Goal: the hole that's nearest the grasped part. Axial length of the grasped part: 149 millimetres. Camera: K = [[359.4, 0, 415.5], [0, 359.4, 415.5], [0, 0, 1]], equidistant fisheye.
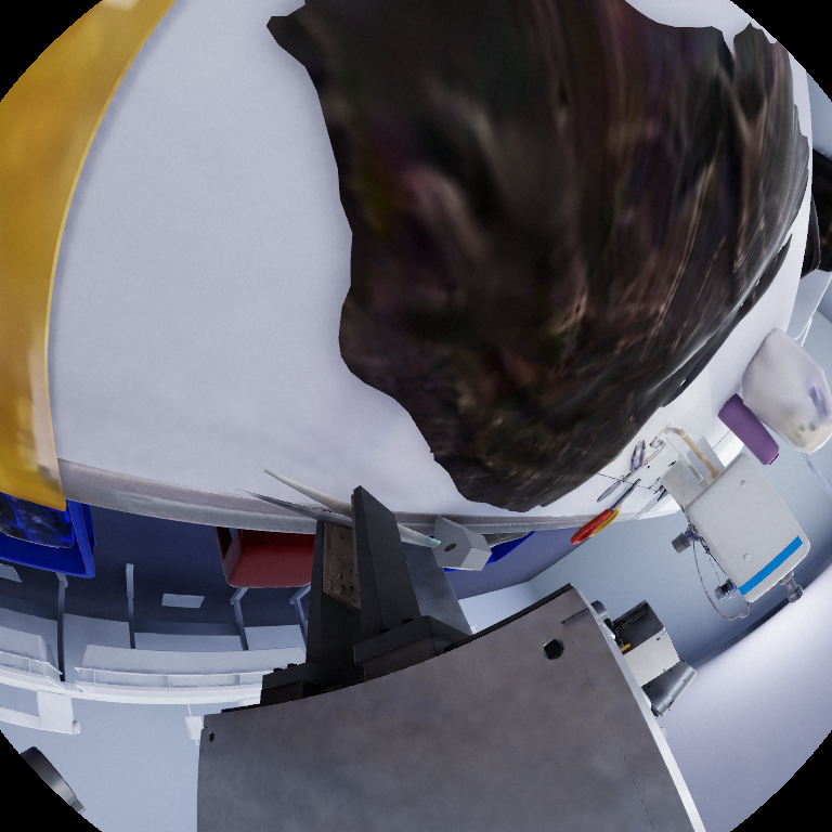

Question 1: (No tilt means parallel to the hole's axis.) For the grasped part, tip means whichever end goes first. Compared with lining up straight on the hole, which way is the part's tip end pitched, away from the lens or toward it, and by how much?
Away from the lens, 2°
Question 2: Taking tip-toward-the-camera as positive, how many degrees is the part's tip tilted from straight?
-2 degrees
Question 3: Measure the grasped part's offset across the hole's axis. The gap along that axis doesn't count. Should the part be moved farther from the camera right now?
Yes
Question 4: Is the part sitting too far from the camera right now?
No
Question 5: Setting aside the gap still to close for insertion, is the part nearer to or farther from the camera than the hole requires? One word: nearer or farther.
nearer
